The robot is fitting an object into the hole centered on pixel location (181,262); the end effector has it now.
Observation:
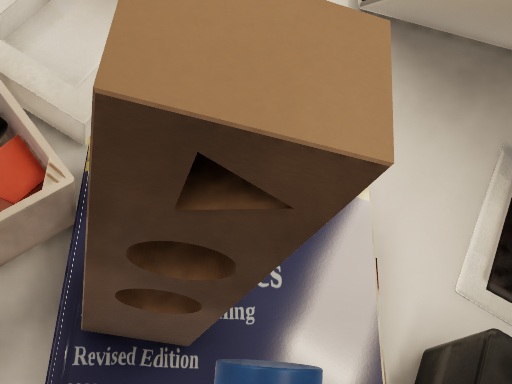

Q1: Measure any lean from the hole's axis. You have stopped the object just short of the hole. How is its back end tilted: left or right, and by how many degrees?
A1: Right, 2°
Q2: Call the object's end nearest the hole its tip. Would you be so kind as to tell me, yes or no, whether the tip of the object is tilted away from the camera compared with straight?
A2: No
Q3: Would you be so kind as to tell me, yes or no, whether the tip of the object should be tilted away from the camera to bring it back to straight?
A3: Yes
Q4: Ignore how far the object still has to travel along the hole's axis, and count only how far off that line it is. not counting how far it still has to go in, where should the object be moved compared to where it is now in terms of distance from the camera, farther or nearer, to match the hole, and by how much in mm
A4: farther, 4.6 mm
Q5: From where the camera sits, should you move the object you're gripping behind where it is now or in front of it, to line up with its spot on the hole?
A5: Behind
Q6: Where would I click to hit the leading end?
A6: (269, 363)
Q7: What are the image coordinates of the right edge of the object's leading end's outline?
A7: (322, 367)
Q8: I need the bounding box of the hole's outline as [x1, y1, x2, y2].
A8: [125, 240, 237, 280]
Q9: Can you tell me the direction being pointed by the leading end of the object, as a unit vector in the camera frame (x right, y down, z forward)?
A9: [0.07, -0.97, 0.25]
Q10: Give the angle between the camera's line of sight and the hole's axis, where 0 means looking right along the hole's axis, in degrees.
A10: 71°
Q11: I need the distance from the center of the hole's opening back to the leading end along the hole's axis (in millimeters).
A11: 27.6 mm
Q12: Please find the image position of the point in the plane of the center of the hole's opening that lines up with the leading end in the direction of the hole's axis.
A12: (276, 268)
